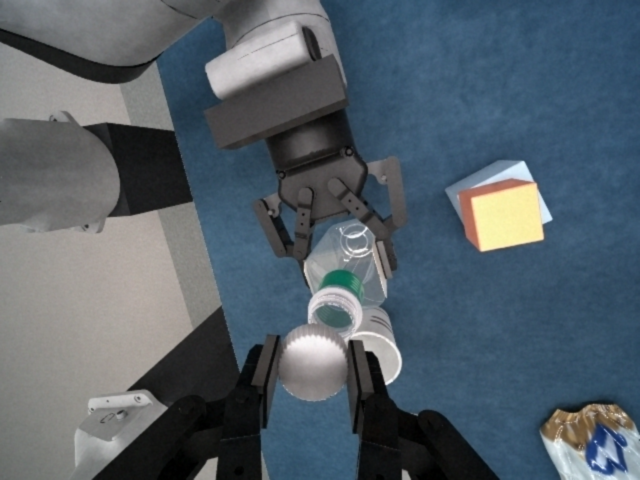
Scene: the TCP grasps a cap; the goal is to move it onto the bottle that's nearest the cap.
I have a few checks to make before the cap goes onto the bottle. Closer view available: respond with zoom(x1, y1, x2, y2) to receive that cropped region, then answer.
zoom(210, 280, 360, 430)
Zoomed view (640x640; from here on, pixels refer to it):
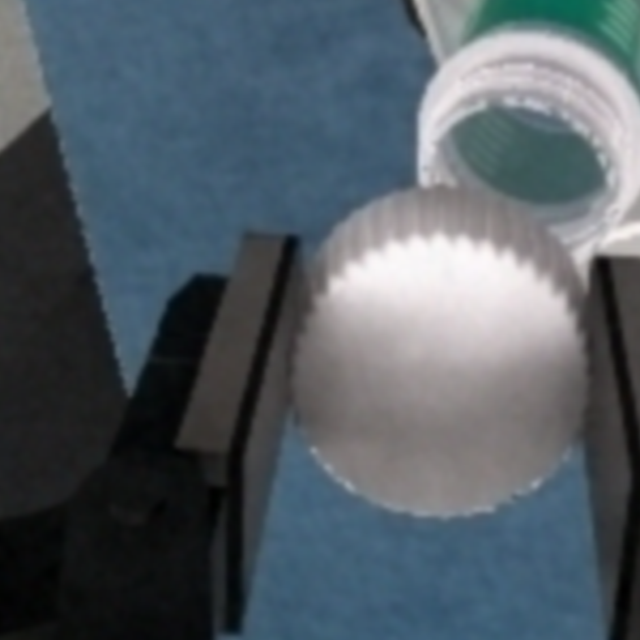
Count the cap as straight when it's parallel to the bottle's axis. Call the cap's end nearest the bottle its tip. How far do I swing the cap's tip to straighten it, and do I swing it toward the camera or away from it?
10.0°, toward the camera
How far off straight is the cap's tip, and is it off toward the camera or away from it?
10.0°, away from the camera
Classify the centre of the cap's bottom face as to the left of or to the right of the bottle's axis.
left
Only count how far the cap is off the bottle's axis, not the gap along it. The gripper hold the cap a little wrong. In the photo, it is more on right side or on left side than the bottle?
Left side
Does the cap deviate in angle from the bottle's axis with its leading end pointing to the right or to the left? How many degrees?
10.1° left
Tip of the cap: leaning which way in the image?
Left
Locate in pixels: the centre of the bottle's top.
(517, 189)
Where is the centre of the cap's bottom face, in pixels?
(442, 318)
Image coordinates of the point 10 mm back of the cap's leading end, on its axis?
(441, 364)
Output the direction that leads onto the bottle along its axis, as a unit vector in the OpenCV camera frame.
[0.21, -0.26, 0.94]
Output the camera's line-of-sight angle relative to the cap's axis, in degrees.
30.4
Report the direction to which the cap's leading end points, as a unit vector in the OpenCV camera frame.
[-0.01, -0.16, 0.99]
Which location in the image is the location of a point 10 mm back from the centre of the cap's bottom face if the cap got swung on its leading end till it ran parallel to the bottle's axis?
(423, 371)
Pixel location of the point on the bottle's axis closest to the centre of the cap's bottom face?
(473, 323)
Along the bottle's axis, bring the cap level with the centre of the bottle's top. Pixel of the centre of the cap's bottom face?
(491, 185)
